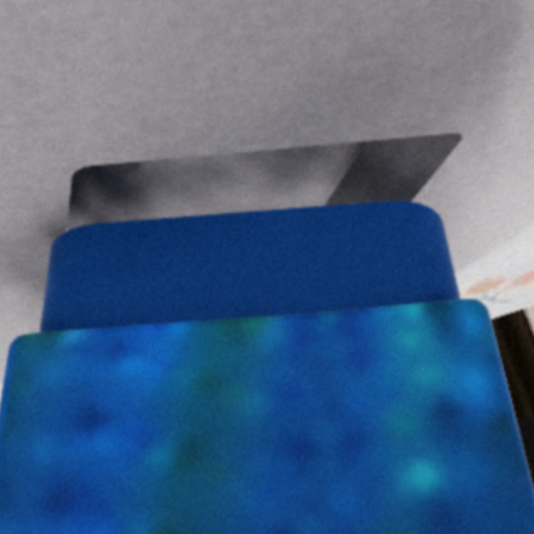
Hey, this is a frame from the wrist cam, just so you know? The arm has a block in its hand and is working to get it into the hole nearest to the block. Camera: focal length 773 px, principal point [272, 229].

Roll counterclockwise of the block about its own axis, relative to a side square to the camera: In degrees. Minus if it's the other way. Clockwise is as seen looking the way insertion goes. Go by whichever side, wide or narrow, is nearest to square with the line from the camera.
+3
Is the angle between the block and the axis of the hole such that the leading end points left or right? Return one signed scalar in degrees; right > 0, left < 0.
+11
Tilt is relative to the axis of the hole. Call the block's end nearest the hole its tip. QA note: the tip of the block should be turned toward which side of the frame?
Left
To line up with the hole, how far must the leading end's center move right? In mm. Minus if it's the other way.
+0.5
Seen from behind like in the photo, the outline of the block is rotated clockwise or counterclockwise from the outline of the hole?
counterclockwise
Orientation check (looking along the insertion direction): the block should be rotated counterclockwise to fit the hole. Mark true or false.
False
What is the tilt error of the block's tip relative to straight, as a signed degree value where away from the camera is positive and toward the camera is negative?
+12°
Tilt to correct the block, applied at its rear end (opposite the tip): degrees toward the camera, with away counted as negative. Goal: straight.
-12°
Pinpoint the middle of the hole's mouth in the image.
[241, 243]
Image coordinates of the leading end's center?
[256, 312]
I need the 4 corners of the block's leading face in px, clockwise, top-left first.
[35, 226], [450, 194], [411, 372], [123, 394]
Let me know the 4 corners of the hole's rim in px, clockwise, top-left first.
[71, 166], [470, 132], [337, 288], [56, 333]
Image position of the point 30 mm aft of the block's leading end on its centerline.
[266, 489]
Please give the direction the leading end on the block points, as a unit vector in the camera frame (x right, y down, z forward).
[-0.06, -0.81, 0.58]
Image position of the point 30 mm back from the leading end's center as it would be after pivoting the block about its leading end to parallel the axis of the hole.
[306, 490]
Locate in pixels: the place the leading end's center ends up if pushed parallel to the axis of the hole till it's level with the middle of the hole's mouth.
[238, 247]
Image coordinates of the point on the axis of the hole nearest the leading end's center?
[259, 309]
